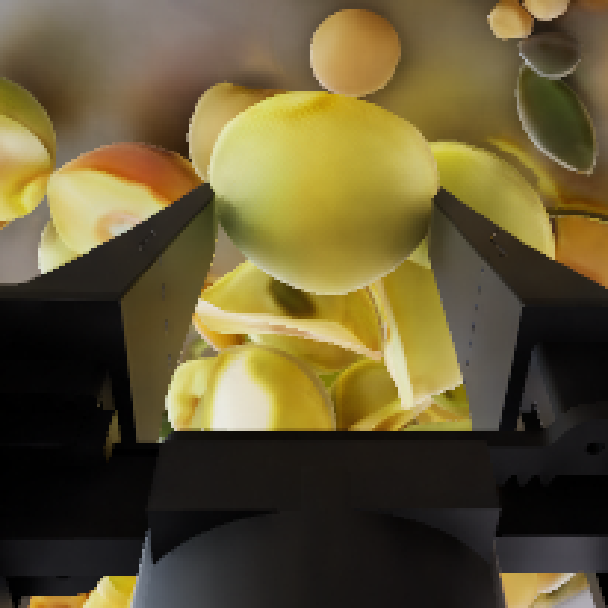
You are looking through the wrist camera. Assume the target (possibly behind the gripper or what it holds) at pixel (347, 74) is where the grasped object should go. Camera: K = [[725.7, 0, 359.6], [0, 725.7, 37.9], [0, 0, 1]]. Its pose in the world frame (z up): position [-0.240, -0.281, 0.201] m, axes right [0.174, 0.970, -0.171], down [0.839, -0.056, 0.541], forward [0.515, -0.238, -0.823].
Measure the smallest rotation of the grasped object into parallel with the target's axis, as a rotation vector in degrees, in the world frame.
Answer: [13, 5, 0]

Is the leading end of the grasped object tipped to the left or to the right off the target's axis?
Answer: left

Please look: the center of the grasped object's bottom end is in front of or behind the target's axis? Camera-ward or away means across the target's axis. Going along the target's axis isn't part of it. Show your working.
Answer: Leading end at (322, 180), target at (347, 74)
Gap along the axis ≈ 41.7 mm
Pushed straight on, it lands at (349, 91)
Its miss has a component of 15.7 px away from the viewer
Scale that way ≈ 2.4 px/mm
Offset = 15.7 / 2.4 = 6.5 mm
So: behind

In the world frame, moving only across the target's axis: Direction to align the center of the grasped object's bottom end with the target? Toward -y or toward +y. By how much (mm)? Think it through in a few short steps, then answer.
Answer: Move to the right ≈ -2.1 mm, along [0.41, 0.91, 0.00]
Move away from the viewer ≈ -6.5 mm, along [0.91, -0.41, 0.00]
y: -2.1 × 0.91 + -6.5 × -0.41 = 0.8 mm
So: 0.8 mm +y

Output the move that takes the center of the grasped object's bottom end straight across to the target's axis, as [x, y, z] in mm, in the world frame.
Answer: [-6.8, 0.7, 0.0]

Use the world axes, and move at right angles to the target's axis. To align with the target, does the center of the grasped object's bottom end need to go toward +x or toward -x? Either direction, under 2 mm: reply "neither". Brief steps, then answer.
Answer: Move to the right ≈ -2.1 mm, along [0.41, 0.91, 0.00]
Move away from the viewer ≈ -6.5 mm, along [0.91, -0.41, 0.00]
x: -2.1 × 0.41 + -6.5 × 0.91 = -6.8 mm
So: -x

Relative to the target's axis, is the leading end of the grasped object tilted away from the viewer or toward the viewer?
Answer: away

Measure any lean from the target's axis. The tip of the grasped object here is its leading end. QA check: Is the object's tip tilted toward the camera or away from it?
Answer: The tip is tilted 10° away from the camera.
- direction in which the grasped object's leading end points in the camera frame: [-0.04, -0.44, 0.90]
